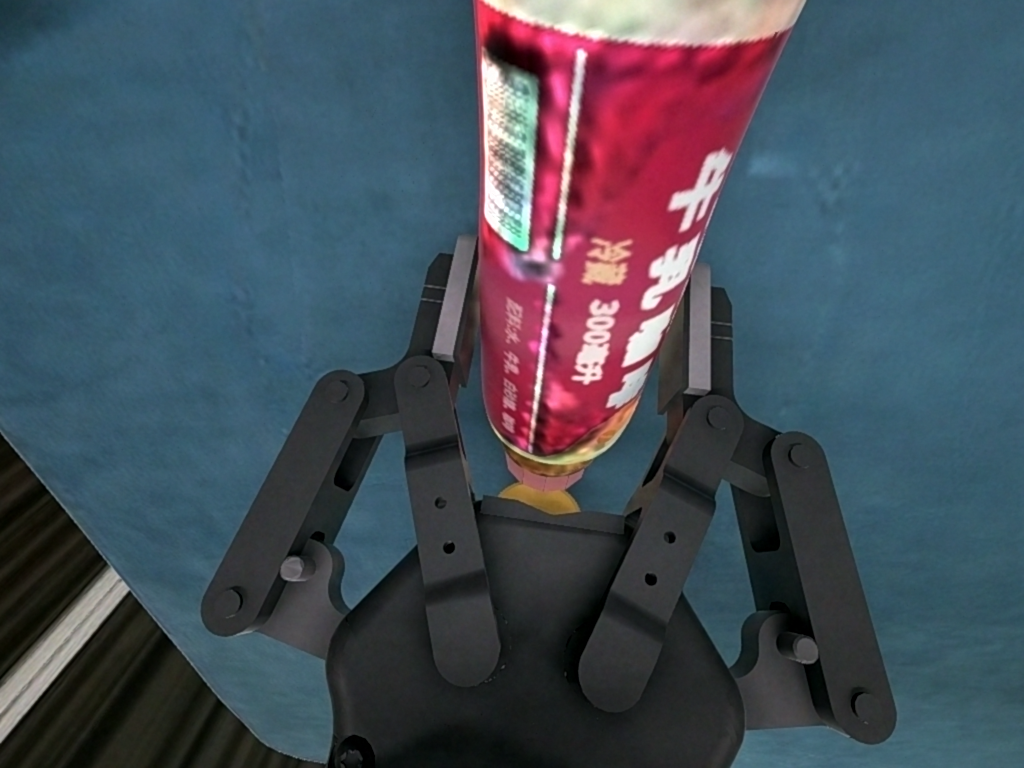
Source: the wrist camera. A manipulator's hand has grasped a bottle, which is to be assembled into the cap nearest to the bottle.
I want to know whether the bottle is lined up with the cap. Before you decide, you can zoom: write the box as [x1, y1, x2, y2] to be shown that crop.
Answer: [360, 130, 850, 620]
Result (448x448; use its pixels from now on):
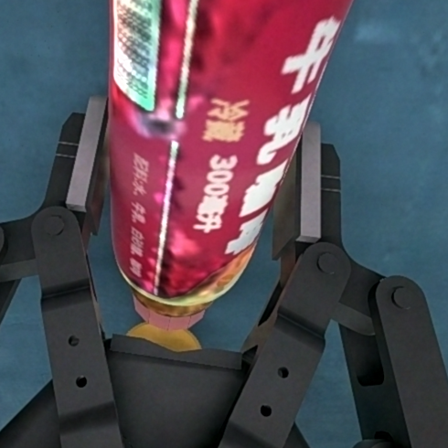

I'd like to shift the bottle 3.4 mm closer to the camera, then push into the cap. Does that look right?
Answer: No. Swing the bottle's back end 15.2° farther from the camera, pivoting on its leading end. Then make that move, and slide it straight in.

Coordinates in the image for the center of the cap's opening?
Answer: x=161, y=349

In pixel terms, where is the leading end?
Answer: x=170, y=297

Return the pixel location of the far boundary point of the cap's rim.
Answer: x=165, y=323

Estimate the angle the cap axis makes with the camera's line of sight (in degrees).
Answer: 41.4°

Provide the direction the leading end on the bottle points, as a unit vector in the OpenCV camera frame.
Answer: [-0.05, 0.64, 0.77]

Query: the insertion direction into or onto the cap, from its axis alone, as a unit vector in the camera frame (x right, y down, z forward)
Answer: [-0.07, 0.82, 0.57]

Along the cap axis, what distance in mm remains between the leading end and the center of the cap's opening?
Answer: 29.8 mm

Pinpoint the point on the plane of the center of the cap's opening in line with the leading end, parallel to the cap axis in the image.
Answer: x=163, y=344
